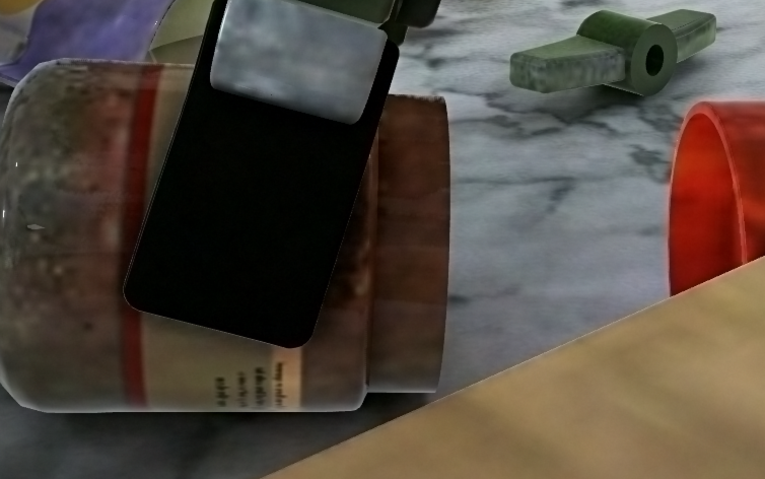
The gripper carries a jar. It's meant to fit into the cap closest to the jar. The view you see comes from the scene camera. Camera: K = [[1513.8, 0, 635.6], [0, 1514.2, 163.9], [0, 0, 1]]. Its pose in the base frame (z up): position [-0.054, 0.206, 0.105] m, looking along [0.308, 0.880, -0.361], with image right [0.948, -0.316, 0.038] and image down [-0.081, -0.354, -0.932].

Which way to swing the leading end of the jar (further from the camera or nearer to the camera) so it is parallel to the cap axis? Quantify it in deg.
nearer, 1°

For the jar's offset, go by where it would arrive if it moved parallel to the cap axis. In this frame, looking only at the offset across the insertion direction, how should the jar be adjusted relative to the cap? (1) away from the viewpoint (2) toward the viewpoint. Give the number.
2

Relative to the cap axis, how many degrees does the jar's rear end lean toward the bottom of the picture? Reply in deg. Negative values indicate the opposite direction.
-3

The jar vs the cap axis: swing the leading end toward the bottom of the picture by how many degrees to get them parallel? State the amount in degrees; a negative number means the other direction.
-3

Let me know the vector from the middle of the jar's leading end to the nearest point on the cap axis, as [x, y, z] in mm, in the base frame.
[-1.9, -14.1, 1.7]

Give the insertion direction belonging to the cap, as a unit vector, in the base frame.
[0.99, -0.13, -0.01]

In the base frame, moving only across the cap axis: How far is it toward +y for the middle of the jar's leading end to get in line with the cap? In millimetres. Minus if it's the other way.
-14

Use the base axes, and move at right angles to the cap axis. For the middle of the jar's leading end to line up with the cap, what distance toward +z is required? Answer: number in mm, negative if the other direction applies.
2
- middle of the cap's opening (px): [702, 268]
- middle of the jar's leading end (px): [437, 243]
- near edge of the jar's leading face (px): [449, 241]
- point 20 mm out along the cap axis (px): [548, 274]
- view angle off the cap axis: 77°

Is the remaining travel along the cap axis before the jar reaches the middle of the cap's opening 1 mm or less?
no
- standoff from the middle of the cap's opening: 33 mm
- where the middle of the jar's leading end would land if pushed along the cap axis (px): [678, 235]
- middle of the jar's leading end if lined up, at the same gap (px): [445, 277]
